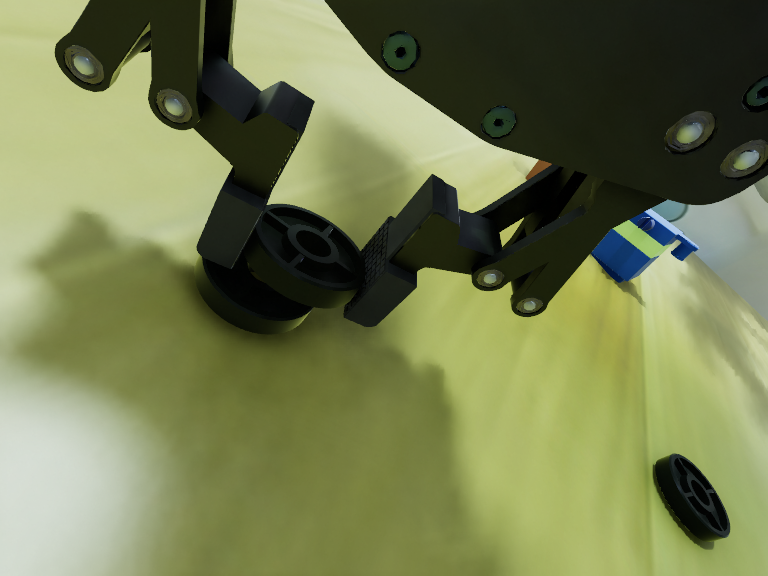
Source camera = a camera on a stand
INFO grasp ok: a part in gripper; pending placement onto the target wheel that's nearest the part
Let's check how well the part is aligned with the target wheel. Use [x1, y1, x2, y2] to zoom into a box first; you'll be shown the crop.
[160, 130, 450, 420]
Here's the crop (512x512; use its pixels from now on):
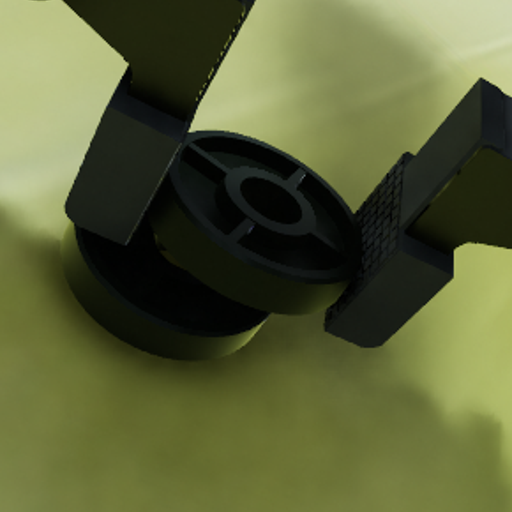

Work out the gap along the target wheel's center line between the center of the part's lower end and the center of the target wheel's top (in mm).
5

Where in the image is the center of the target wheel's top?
(186, 245)

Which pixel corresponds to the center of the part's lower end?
(249, 236)

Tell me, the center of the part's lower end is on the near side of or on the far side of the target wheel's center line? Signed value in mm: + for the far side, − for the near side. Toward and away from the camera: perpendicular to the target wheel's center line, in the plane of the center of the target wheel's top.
2

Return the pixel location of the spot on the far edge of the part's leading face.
(276, 191)

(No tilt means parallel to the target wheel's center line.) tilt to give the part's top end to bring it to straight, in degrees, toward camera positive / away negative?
+6.5°

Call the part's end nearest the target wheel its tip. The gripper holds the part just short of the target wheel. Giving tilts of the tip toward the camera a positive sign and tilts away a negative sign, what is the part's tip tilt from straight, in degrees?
+6.5°

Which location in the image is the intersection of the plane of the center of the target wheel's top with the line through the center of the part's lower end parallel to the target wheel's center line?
(230, 262)

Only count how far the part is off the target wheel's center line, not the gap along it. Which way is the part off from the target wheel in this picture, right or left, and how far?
Right, 6 mm

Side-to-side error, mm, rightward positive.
6 mm

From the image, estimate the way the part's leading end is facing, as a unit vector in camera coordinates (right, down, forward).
[-0.54, 0.69, 0.49]
